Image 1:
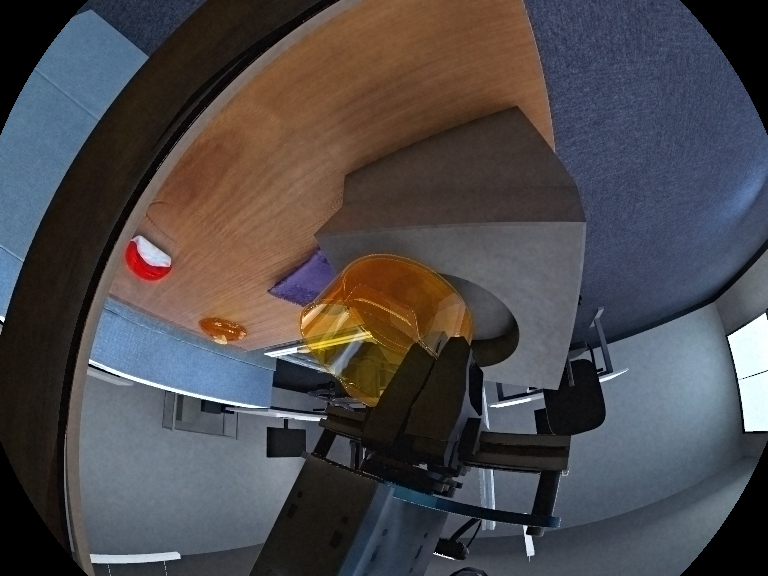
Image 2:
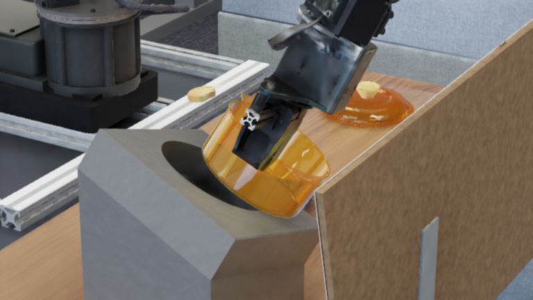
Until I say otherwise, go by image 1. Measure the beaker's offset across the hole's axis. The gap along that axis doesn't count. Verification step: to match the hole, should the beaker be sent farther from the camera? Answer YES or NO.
YES
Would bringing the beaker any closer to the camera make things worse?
Yes
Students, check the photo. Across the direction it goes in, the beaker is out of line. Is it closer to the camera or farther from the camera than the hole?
Closer
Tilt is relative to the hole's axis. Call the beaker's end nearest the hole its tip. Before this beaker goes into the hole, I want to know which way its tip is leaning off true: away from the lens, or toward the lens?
Away from the lens
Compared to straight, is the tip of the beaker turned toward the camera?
No
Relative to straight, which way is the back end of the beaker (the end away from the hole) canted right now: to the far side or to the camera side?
Camera side
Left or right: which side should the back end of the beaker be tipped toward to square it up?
Right
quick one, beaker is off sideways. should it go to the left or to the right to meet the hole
to the right
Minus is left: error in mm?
-25.7 mm
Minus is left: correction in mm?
25.7 mm
